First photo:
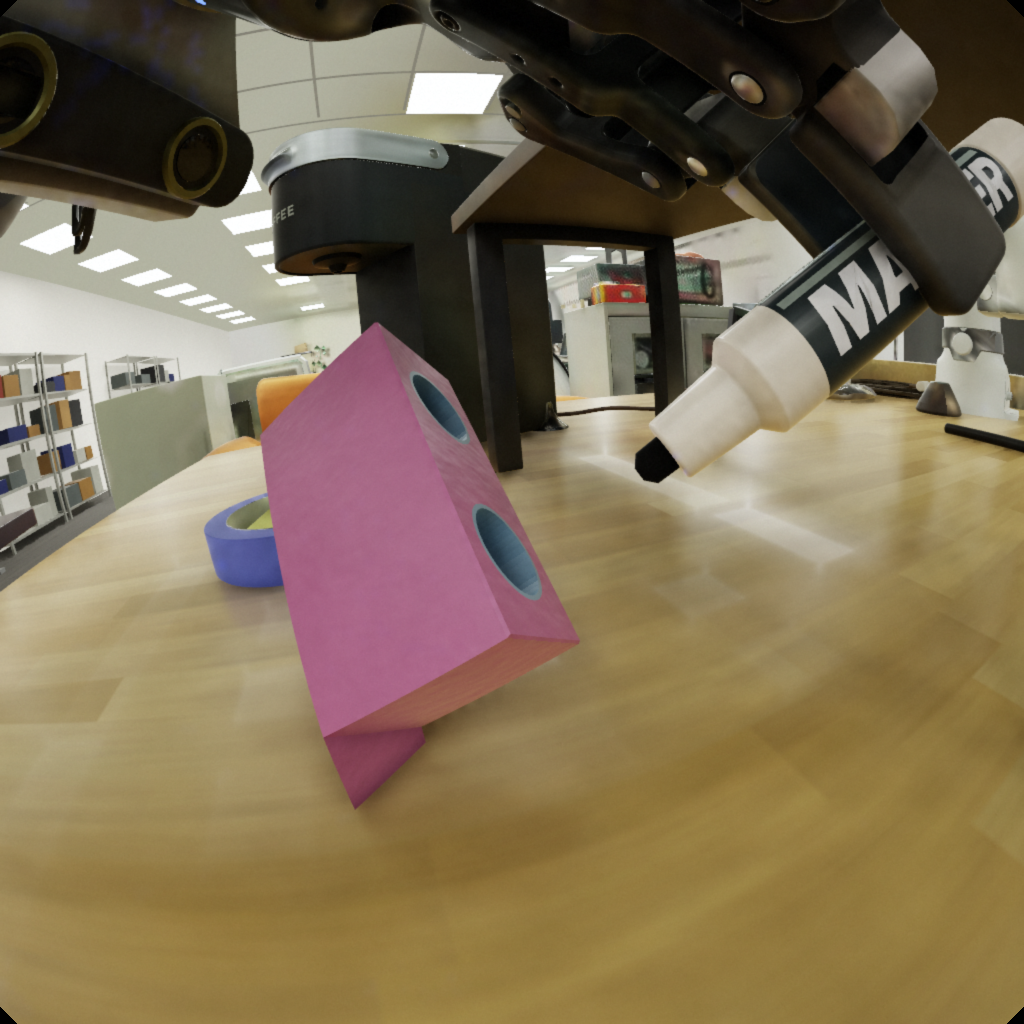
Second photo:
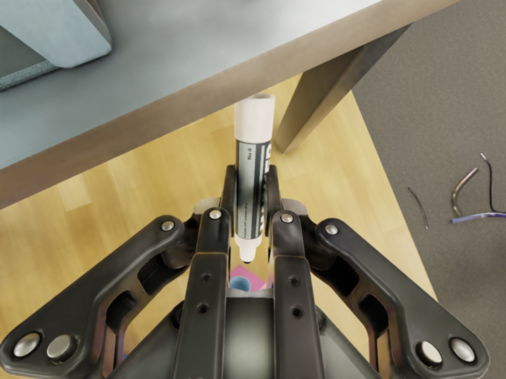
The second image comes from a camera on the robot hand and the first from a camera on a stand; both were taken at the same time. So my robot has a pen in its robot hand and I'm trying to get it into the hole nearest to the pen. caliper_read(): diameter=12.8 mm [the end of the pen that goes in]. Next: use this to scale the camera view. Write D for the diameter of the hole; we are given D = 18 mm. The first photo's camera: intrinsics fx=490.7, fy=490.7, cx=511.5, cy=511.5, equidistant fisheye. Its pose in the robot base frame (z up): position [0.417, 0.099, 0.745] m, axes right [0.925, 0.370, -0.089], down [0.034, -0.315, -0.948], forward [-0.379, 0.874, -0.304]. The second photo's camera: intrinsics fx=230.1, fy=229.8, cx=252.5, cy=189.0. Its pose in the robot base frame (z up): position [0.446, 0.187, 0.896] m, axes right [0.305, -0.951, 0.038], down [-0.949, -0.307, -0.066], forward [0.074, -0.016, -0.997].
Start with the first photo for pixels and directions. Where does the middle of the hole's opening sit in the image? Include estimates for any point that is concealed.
(508, 550)

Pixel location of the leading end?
(639, 474)

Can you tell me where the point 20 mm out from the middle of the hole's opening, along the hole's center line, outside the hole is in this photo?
(603, 487)

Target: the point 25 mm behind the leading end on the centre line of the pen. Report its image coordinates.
(762, 376)

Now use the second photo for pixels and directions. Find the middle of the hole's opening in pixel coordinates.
(238, 286)

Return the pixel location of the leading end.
(247, 261)

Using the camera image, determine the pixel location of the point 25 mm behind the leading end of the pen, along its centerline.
(248, 236)

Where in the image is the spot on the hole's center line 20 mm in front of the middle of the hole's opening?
(238, 267)

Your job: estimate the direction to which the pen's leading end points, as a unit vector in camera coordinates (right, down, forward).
[-0.05, 0.85, 0.53]

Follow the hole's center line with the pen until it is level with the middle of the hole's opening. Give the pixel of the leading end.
(246, 286)

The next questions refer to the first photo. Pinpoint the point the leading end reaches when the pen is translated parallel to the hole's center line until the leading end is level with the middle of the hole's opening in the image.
(504, 564)

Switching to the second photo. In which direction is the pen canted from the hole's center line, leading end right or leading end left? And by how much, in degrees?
0°

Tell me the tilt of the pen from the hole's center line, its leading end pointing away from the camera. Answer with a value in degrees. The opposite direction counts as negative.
4

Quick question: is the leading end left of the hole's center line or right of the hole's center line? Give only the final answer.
Right

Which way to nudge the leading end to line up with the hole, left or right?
Left

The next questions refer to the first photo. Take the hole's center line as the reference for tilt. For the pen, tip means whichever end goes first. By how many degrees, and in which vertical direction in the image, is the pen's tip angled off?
4° down

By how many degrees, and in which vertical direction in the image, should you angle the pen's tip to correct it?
4° up
